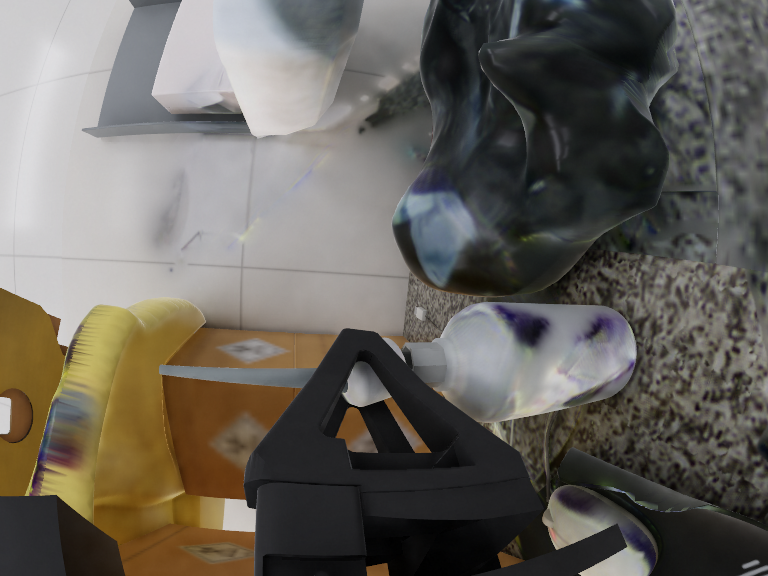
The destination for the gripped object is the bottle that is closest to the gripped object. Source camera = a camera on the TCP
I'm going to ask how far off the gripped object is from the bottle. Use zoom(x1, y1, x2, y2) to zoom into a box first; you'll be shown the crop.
zoom(160, 210, 440, 490)
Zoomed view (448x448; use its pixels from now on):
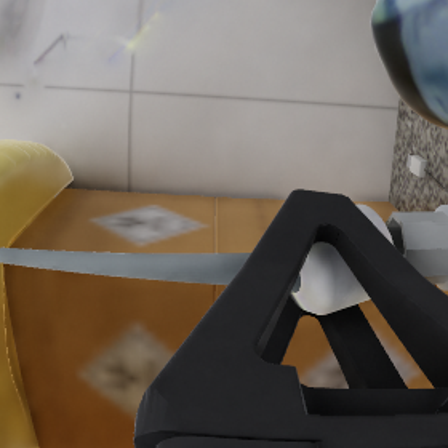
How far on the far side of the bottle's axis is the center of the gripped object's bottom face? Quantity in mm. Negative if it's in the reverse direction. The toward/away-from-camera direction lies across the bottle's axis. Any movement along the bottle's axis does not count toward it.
0
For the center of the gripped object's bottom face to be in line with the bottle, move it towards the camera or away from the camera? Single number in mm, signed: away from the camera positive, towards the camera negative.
0
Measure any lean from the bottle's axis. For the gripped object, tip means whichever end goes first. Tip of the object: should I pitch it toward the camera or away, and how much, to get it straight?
Toward, 17.4°
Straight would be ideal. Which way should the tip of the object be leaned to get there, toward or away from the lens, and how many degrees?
Toward the lens, 17.4°
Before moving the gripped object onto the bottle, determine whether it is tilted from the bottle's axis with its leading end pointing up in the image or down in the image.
up
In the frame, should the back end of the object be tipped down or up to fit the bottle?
up
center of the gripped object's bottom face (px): [366, 250]
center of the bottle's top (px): [393, 249]
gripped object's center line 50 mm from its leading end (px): [184, 298]
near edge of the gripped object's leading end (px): [394, 246]
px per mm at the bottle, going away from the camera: 1.2
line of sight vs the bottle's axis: 70.8 degrees
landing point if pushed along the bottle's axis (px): [393, 250]
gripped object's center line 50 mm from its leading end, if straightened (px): [173, 247]
